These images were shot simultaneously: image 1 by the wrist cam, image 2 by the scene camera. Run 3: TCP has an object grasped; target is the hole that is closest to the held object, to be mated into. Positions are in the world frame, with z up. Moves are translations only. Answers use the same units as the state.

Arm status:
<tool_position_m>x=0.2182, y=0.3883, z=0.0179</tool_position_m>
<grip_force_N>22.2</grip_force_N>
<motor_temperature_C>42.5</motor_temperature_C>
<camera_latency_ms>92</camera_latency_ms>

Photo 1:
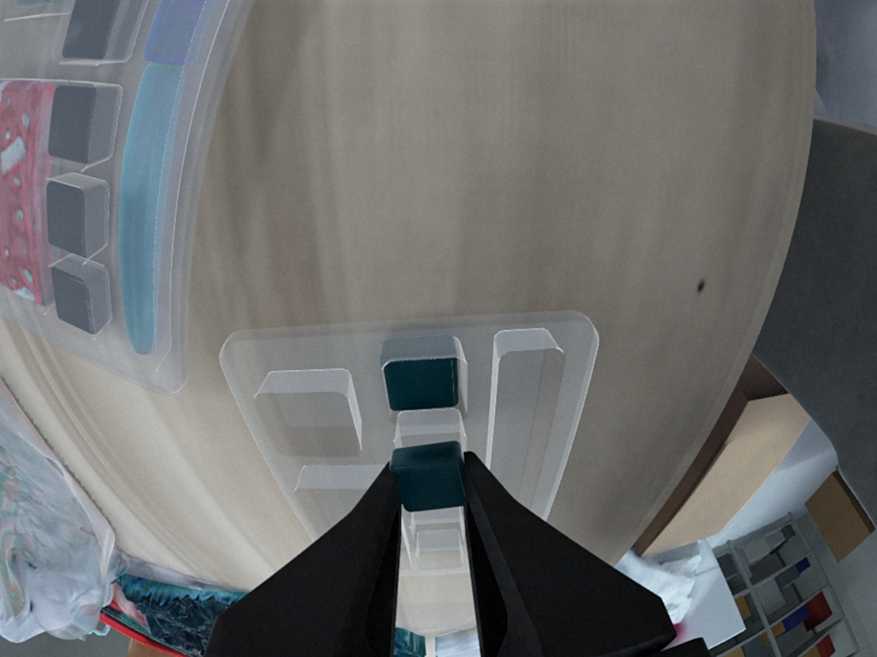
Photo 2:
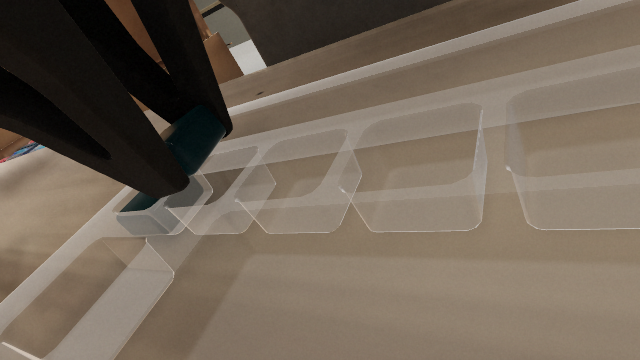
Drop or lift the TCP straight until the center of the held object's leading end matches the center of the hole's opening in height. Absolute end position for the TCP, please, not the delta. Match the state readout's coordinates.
x=0.2182, y=0.3883, z=0.0128
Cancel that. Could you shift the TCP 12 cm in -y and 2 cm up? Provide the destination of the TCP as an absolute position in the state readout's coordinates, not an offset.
x=0.2182, y=0.2683, z=0.0379
